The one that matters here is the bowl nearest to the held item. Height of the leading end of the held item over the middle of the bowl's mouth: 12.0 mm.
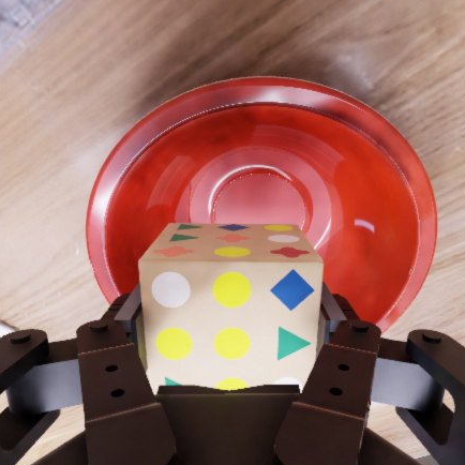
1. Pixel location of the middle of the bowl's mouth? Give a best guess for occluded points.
(261, 267)
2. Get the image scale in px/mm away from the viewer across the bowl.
1.7
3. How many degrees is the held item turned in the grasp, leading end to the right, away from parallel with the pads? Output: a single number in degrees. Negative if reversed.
-0.1
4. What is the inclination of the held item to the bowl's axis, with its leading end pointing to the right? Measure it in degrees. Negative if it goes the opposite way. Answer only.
-1.6
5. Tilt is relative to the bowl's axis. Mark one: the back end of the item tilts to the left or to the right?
right
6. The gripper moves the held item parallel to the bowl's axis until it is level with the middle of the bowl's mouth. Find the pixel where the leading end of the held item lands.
(234, 268)
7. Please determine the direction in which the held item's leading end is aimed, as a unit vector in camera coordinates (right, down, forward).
[-0.04, -0.34, 0.94]
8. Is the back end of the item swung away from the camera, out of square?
No
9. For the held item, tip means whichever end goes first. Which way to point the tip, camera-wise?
Toward the camera.
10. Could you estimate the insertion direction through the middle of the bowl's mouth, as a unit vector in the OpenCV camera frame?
[-0.01, -0.61, 0.79]
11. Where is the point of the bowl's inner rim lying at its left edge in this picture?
(108, 266)
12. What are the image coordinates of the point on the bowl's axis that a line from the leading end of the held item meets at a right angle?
(262, 283)
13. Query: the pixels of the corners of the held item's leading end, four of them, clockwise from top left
(168, 222), (297, 223), (291, 338), (174, 338)
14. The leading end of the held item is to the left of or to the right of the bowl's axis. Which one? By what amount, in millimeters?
13.1 mm left
